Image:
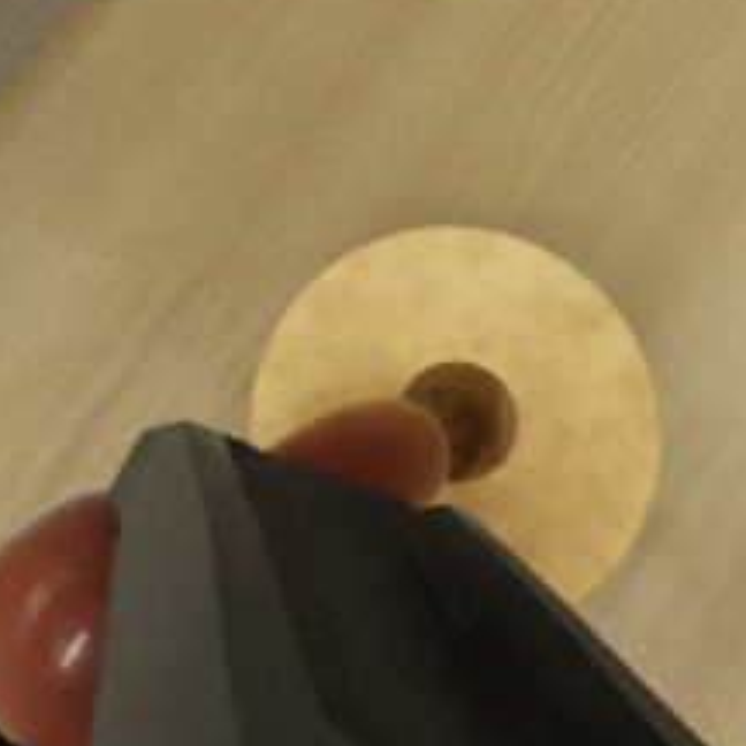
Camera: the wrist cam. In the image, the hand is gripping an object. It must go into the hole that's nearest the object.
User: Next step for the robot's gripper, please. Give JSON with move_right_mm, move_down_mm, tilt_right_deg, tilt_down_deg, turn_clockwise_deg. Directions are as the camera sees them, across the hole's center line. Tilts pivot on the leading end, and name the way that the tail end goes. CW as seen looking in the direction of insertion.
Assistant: {"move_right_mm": 10.5, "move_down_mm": -5.9, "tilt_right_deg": 23, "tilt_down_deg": -14, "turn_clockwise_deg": 0}
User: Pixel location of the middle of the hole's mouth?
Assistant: [457, 420]
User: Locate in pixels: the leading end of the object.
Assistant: [398, 452]
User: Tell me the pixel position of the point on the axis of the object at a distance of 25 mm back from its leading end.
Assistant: [330, 491]
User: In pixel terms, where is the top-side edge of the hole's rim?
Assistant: [455, 360]
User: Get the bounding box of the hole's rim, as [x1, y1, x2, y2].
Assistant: [396, 360, 517, 482]
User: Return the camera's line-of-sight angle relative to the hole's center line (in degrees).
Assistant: 10.0
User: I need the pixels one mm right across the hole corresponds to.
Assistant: 6.0
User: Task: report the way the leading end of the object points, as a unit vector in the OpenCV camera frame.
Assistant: [0.37, -0.04, 0.93]
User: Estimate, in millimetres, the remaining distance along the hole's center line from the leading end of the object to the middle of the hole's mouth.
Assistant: Hard to tell when looking along the axis: about 5 to 18 mm. A side view would settle it.
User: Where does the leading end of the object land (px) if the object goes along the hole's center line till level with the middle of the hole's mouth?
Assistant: [394, 456]
